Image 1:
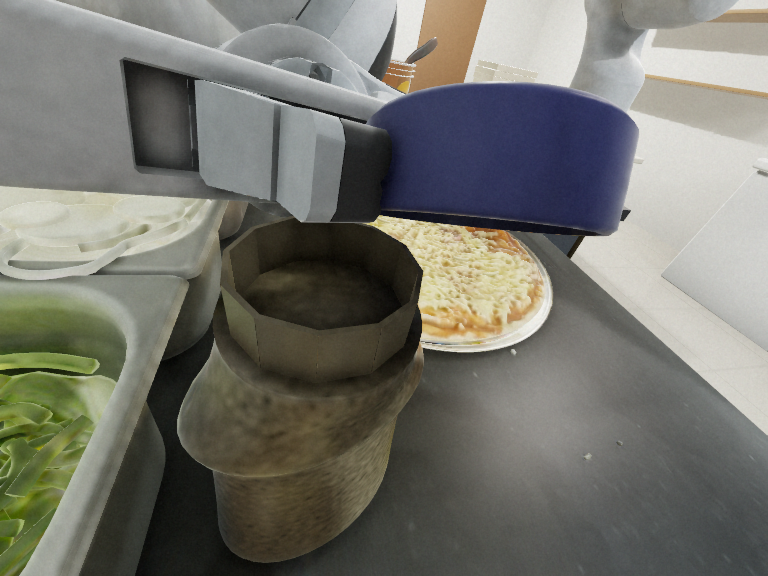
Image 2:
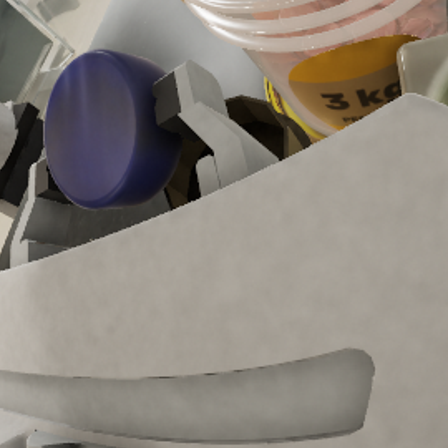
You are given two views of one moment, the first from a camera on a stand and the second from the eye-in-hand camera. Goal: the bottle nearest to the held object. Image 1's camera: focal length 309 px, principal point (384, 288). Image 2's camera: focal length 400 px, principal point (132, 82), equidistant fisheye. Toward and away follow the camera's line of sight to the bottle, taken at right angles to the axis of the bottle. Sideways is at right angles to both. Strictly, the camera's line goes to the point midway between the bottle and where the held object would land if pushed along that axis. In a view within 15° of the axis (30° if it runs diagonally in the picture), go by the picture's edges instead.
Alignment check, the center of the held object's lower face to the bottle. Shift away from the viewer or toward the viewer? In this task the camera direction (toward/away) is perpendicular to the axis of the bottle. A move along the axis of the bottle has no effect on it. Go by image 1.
toward
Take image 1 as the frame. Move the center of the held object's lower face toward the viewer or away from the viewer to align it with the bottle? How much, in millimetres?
7.3 mm toward
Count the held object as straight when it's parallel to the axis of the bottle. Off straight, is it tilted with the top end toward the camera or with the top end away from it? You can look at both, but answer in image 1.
Top away
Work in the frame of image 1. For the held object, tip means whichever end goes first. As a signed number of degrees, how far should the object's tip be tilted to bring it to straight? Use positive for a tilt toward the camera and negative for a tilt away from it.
-27°
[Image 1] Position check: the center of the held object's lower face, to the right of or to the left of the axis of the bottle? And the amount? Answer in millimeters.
33.2 mm right
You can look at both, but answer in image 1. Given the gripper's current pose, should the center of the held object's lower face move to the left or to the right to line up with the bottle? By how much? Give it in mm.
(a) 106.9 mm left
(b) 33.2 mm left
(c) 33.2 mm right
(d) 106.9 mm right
b
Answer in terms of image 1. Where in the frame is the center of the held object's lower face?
(473, 223)
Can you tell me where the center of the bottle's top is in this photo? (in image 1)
(328, 261)
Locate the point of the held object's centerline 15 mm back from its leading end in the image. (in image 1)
(483, 158)
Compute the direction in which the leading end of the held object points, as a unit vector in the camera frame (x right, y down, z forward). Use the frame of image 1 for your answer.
[-0.11, 0.98, 0.19]
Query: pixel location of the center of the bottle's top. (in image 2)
(220, 156)
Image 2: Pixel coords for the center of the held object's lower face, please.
(126, 131)
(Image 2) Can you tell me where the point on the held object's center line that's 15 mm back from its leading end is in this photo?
(95, 129)
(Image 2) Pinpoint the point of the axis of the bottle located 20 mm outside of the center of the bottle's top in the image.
(191, 127)
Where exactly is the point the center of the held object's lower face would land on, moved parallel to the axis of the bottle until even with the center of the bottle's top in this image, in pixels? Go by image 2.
(150, 150)
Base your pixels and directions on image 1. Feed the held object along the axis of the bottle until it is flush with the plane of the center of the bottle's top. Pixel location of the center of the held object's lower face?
(453, 274)
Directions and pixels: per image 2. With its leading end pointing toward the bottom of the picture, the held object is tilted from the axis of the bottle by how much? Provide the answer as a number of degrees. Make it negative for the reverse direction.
-24
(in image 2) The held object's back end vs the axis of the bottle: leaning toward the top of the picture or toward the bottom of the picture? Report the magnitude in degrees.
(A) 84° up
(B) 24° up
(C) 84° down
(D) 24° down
D
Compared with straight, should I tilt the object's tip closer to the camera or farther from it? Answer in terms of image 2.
Closer to the camera.
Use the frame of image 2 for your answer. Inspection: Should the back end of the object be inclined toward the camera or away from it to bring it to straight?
The back end should be inclined 14° away from the camera.
